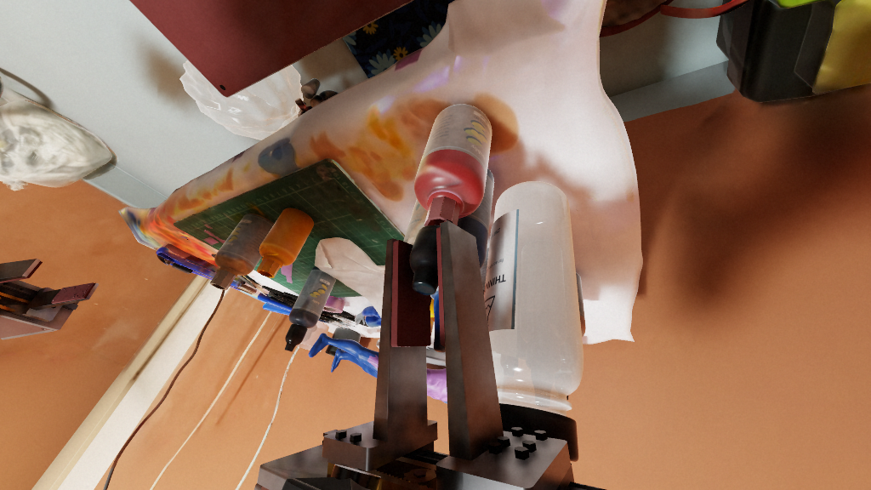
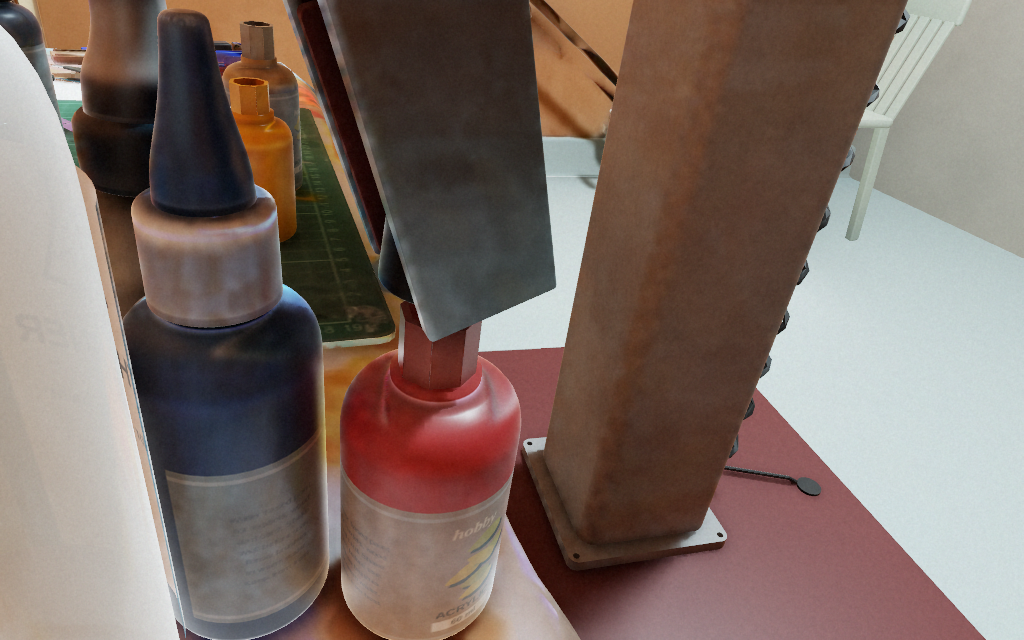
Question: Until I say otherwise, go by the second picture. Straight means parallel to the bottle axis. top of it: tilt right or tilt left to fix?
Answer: left
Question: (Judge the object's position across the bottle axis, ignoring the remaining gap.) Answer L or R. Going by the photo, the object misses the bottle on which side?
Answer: L
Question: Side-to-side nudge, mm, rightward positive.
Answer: 1.8 mm
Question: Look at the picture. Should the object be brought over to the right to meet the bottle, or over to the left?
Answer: right
